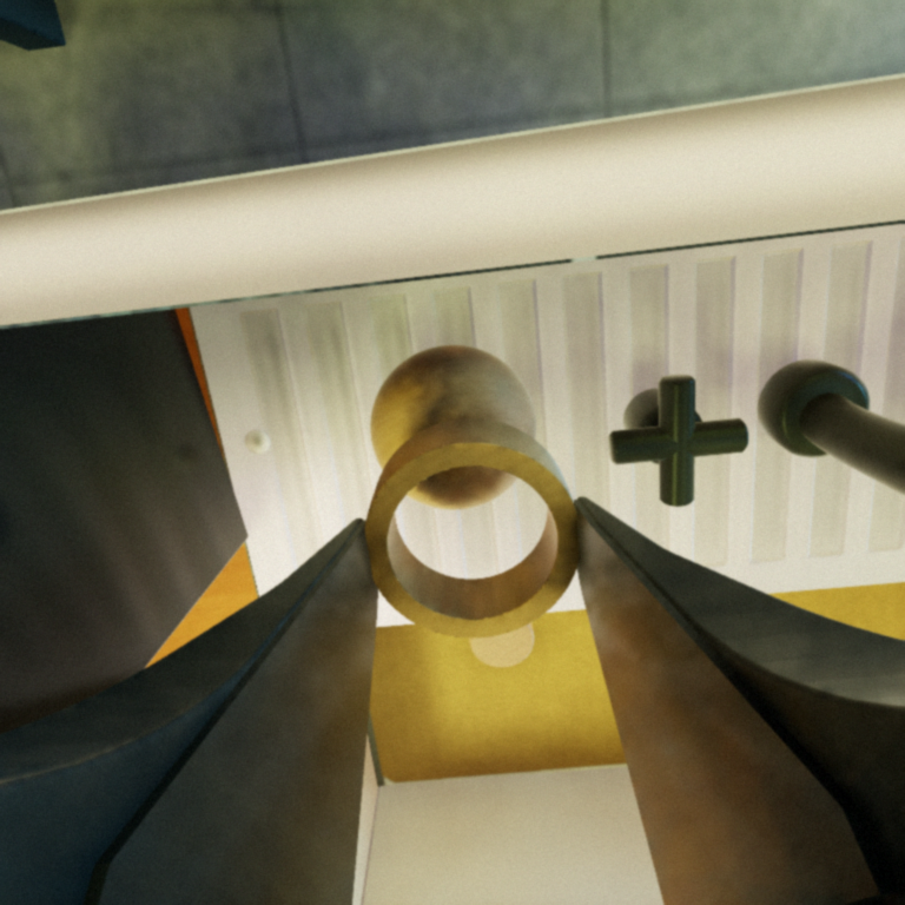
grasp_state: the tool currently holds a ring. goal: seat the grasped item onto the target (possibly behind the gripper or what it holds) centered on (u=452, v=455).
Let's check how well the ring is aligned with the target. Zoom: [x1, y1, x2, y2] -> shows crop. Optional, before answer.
[310, 350, 600, 640]
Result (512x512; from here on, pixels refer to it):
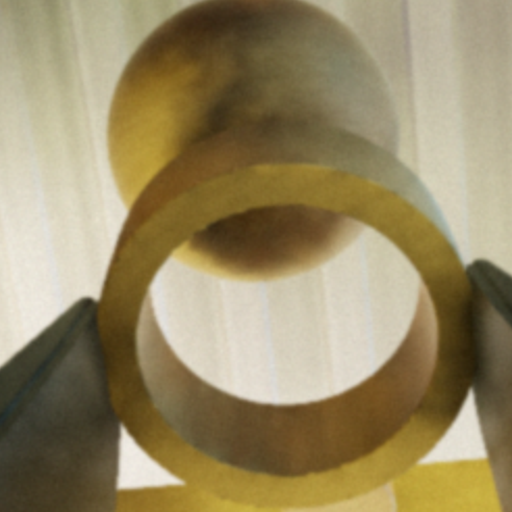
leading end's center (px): (284, 286)
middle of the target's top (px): (250, 185)
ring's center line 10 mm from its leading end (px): (286, 323)
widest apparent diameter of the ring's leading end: 346 px
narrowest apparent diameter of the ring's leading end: 314 px
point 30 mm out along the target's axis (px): (246, 286)
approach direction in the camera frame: [0.01, -0.33, 0.94]
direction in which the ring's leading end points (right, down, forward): [0.01, -0.33, 0.94]
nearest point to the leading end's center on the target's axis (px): (249, 214)
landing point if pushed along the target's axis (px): (283, 253)
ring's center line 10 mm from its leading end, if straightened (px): (286, 323)
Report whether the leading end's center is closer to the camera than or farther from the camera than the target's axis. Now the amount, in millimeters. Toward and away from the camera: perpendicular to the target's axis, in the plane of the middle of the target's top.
9.2 mm farther
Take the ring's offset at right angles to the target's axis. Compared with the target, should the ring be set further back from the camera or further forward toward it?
Further forward
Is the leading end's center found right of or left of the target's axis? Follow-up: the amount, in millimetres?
4.1 mm right
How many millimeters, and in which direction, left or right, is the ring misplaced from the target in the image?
4.1 mm, right
